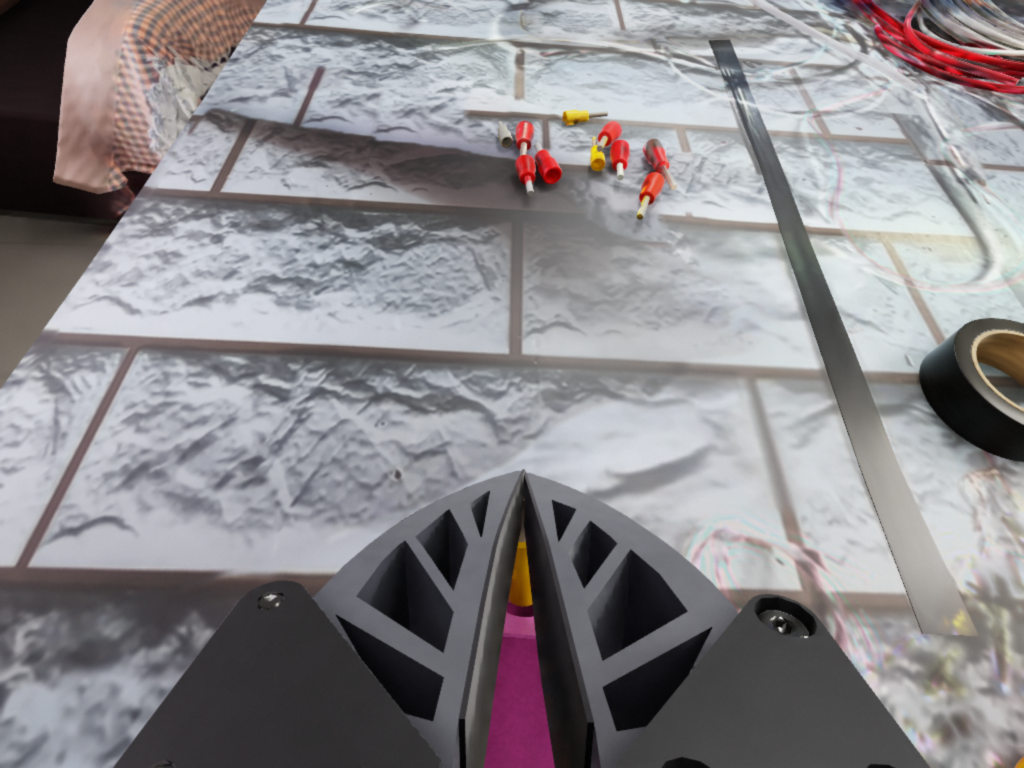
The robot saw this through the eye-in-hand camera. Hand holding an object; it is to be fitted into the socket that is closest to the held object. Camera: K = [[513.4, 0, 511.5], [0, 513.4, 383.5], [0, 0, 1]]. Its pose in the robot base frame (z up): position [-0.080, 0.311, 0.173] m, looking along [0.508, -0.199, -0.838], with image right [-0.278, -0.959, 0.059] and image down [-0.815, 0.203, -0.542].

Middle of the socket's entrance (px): (520, 609)
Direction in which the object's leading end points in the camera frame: [0.03, 0.95, 0.31]
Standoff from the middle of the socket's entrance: 2.7 mm

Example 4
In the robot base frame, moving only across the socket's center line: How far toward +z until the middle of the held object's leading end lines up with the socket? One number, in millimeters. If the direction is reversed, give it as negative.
1.6
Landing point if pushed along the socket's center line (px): (522, 606)

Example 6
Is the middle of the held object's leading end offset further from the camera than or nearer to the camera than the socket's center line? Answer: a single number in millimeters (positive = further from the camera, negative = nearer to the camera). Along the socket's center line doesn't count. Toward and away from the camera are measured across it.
1.9

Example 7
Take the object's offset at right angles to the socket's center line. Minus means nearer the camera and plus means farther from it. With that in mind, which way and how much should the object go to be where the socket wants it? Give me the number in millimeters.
-1.9 mm

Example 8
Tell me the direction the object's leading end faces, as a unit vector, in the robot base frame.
[-0.63, 0.11, -0.77]
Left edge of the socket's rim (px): (501, 606)

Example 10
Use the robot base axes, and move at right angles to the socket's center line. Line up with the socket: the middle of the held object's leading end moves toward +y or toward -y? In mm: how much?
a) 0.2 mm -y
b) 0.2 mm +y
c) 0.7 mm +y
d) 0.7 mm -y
c
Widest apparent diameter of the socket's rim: 38 px
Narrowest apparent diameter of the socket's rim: 14 px
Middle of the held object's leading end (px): (523, 595)

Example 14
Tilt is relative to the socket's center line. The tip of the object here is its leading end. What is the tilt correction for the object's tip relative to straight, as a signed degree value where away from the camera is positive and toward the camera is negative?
-22°

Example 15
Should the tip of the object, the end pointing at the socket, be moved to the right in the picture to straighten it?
No

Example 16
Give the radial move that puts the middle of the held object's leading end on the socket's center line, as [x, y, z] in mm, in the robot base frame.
[-0.7, 0.7, 1.6]
